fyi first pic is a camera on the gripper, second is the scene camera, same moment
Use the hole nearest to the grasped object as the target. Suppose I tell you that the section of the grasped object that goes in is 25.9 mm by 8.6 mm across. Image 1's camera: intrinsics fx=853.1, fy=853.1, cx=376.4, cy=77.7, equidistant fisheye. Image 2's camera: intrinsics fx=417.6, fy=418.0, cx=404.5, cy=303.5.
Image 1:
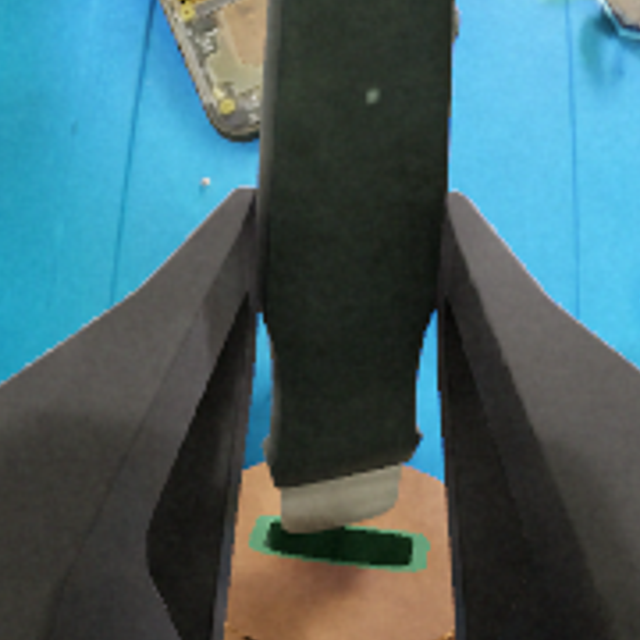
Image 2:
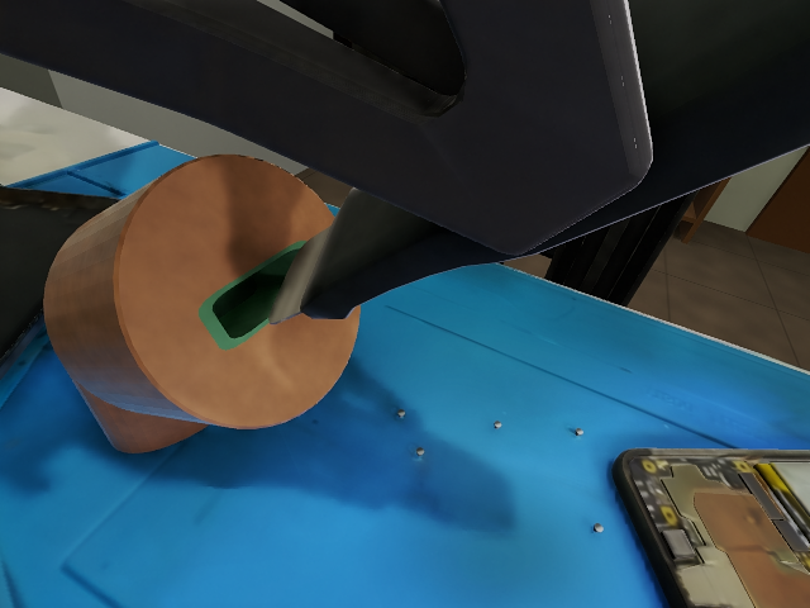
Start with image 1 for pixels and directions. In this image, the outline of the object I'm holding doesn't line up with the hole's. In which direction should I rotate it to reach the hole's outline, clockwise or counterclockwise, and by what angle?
Clockwise, 26°.
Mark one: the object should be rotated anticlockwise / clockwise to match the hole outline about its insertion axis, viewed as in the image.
clockwise
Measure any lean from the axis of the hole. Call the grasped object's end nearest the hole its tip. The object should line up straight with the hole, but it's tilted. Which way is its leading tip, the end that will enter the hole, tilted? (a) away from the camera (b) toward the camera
a
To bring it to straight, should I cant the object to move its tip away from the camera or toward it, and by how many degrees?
Tip toward the camera, 11°
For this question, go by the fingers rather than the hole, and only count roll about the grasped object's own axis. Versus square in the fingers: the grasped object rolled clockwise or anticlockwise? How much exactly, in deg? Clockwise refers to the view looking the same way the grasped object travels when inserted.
anticlockwise, 19°
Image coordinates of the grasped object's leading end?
(339, 525)
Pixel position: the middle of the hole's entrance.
(339, 543)
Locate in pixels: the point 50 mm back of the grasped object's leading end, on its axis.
(348, 314)
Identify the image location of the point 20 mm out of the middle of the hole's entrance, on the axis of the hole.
(343, 460)
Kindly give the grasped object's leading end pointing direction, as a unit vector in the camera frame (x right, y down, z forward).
[-0.05, 0.92, 0.38]
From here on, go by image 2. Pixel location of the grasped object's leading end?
(283, 284)
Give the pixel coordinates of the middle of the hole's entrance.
(269, 289)
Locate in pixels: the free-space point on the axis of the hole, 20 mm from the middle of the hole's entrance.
(333, 278)
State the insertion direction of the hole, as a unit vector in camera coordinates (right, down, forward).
[-0.80, 0.09, 0.60]
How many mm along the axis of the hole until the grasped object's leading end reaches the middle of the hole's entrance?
5.1 mm
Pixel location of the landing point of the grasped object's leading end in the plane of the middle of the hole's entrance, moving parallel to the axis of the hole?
(268, 287)
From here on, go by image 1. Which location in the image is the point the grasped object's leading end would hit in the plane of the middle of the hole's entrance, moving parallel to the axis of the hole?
(338, 545)
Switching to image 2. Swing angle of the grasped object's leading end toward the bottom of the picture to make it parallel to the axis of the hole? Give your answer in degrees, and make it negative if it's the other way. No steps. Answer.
-10
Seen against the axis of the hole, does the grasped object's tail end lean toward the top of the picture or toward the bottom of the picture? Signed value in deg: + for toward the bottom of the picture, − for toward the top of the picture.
-10
